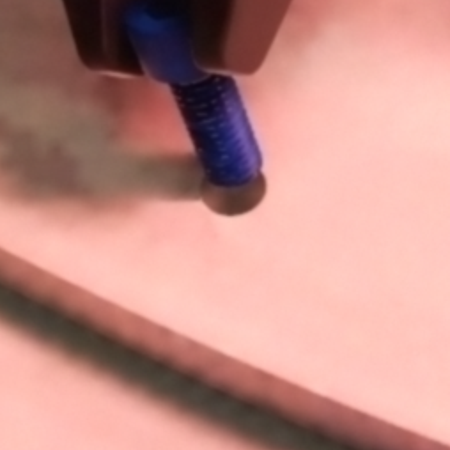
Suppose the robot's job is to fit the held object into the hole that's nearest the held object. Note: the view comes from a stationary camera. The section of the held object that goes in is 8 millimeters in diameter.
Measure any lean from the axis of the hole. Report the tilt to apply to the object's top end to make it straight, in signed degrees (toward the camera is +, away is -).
+15°

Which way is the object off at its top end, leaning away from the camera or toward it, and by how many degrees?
Away from the camera, 15°

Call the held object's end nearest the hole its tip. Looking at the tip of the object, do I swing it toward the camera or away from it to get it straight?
Away

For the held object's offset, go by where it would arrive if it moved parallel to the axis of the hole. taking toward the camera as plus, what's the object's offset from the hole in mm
-1.7 mm

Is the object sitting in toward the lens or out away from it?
out

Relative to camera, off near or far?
Far

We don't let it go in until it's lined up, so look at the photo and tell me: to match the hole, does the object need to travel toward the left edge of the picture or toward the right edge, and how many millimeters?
Toward the left edge, 0.7 mm

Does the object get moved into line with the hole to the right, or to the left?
left

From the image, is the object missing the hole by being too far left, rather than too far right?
No

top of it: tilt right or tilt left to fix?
right

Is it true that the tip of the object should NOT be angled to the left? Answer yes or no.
no
